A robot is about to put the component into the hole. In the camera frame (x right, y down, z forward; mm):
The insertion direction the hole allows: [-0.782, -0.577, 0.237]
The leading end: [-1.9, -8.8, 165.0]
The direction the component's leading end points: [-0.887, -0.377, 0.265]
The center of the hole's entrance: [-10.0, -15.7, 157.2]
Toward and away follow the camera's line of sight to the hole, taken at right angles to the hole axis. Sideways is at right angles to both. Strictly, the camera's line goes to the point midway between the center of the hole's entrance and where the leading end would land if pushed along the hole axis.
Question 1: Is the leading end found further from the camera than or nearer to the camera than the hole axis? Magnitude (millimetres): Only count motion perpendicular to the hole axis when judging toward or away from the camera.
further, 10.0 mm

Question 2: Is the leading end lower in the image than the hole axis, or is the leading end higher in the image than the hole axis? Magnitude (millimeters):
lower, 1.2 mm

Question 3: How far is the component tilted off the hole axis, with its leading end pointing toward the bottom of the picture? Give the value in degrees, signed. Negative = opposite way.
13
